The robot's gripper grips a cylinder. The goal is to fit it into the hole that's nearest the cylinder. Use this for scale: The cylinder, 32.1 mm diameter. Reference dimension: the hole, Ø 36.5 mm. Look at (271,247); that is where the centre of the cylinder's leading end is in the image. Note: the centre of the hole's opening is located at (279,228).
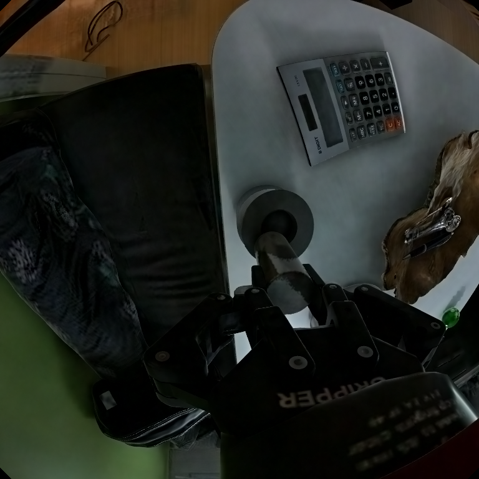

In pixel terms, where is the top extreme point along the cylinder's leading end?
(272,231)

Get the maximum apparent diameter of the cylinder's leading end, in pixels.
34 px

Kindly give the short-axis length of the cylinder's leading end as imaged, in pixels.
32 px

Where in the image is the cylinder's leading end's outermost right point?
(288,247)

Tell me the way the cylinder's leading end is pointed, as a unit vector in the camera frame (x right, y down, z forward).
[-0.01, -0.32, 0.95]

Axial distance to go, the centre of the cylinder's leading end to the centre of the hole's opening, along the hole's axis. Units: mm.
Can't tell exactly at this size: probably 0 to 22 mm. A closer look would help.

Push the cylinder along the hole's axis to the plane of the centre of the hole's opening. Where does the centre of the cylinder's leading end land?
(269,246)

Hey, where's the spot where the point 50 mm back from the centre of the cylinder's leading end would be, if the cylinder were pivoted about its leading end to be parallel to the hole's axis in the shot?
(289,265)

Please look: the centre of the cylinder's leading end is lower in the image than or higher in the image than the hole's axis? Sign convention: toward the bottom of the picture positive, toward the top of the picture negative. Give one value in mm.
17

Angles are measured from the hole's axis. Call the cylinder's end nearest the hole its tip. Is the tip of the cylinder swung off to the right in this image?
Yes.

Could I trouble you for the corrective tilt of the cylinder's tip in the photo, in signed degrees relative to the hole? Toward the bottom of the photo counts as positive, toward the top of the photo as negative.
+5°

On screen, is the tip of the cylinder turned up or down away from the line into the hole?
up
